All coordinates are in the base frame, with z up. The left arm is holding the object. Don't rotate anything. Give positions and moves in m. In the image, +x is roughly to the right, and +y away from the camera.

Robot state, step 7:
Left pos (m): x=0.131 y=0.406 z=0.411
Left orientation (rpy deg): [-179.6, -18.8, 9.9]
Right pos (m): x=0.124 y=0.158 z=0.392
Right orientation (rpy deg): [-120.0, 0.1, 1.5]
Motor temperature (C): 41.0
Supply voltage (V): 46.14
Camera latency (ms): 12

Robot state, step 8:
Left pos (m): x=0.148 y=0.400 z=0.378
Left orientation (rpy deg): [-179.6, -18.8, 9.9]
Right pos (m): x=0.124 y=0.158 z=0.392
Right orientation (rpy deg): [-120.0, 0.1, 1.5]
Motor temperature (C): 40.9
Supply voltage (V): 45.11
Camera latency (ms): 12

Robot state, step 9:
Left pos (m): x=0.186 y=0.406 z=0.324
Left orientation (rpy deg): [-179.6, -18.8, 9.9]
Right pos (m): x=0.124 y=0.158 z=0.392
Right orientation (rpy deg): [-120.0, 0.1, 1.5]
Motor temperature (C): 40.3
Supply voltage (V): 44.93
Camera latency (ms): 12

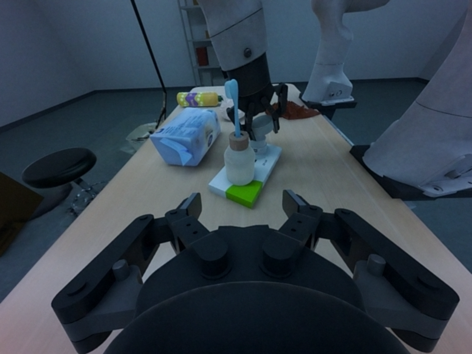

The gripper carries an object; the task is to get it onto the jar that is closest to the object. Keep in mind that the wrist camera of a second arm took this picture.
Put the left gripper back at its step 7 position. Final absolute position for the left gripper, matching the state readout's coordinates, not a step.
x=0.131 y=0.406 z=0.411
